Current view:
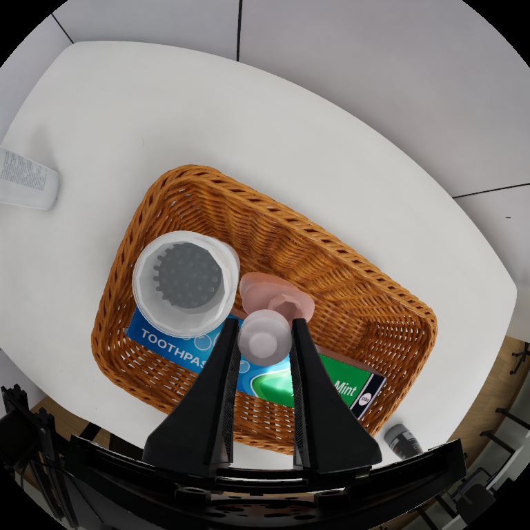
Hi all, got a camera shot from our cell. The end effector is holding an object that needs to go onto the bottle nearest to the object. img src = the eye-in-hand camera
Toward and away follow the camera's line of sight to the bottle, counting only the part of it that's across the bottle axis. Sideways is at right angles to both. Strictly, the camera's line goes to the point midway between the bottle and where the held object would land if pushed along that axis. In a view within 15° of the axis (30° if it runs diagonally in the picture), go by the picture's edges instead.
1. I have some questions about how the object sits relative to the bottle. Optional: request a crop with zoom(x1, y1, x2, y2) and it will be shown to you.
zoom(190, 230, 340, 380)
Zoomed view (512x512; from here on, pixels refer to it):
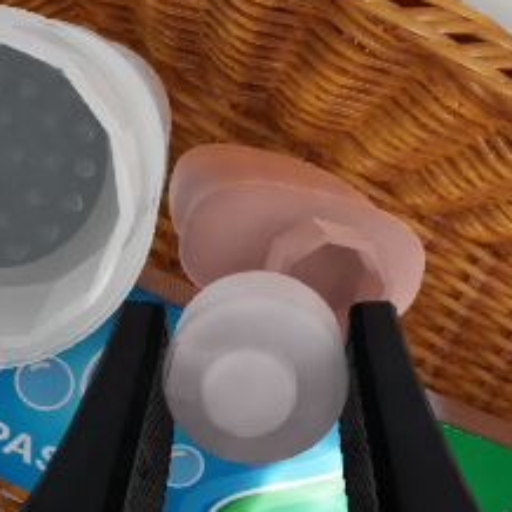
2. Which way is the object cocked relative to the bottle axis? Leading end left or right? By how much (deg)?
Right, 7°
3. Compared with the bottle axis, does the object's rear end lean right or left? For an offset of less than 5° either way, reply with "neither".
Left
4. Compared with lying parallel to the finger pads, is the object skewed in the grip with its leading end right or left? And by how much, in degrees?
Right, 1°
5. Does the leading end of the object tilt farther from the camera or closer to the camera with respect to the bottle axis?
Farther
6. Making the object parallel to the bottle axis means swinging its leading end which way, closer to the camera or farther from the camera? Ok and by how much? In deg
Closer, 4°
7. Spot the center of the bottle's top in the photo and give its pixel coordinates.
(334, 295)
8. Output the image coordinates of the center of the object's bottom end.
(258, 349)
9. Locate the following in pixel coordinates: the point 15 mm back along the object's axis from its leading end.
(254, 386)
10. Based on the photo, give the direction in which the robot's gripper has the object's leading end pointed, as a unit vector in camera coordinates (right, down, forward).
[0.03, -0.05, 1.00]
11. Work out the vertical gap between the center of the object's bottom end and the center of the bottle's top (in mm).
6.6 mm
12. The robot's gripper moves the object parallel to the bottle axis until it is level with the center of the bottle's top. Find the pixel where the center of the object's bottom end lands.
(253, 335)
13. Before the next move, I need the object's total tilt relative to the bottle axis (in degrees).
8°
